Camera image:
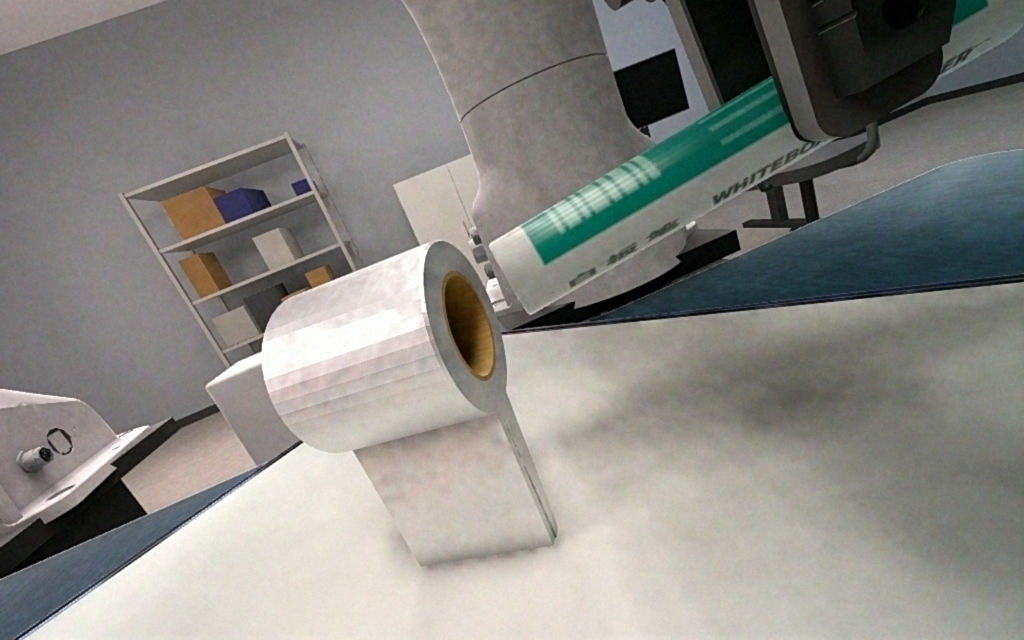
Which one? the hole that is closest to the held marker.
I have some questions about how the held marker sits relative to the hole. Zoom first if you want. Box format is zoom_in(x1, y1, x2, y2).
zoom_in(290, 0, 870, 580)
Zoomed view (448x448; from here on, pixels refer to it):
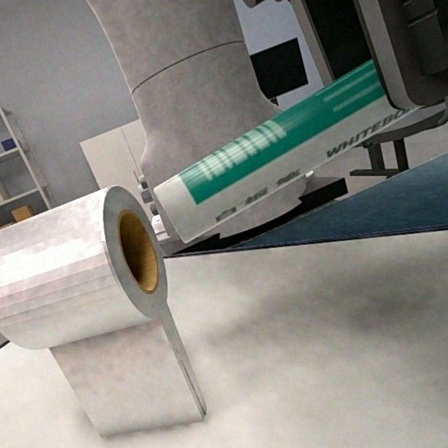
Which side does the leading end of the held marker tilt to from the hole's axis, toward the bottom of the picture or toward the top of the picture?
down
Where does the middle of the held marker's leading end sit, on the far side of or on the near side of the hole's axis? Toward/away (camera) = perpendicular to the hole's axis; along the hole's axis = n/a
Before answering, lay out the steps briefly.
Leading end at (169, 216), hole at (140, 251)
Gap along the axis ≈ 7.1 mm
Pushed straight in, it lands at (145, 224)
Its miss has a component of 13.8 px to the far side
Scale that way ≈ 1.31 px/mm
Offset = 13.8 / 1.31 = 10.5 mm
So: far side
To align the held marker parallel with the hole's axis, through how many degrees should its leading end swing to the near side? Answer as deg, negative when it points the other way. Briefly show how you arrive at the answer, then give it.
If it were straight, the held marker would be seen about 76° from end-on
It's seen about 88° from end-on
Its tail end leans 88 - 76 = 12° to the far side, so its leading end points to the near side
So: -12
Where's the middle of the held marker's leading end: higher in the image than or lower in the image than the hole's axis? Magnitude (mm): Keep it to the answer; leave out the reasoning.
6.0 mm higher
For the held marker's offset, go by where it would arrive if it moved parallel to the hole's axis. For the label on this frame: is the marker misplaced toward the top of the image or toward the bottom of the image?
Top
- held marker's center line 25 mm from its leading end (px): (251, 168)
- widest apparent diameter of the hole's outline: 81 px
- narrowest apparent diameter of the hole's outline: 29 px
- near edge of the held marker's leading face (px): (166, 214)
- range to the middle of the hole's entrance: 8.2 cm
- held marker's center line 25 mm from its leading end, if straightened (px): (261, 184)
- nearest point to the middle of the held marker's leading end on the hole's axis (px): (166, 242)
